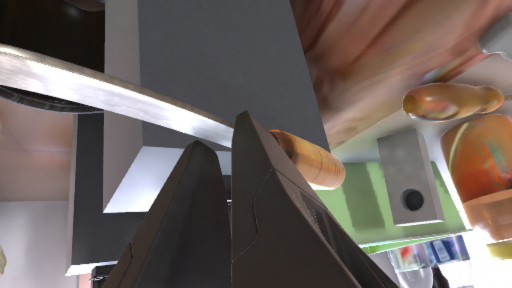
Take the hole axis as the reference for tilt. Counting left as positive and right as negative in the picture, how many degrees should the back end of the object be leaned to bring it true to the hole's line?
10°

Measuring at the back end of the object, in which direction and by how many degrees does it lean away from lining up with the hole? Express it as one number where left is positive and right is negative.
-10°

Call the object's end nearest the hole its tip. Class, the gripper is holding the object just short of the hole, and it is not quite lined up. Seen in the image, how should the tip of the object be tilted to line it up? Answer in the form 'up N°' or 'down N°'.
down 4°

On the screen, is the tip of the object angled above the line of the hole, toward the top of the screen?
Yes

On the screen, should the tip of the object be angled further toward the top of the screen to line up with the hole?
No
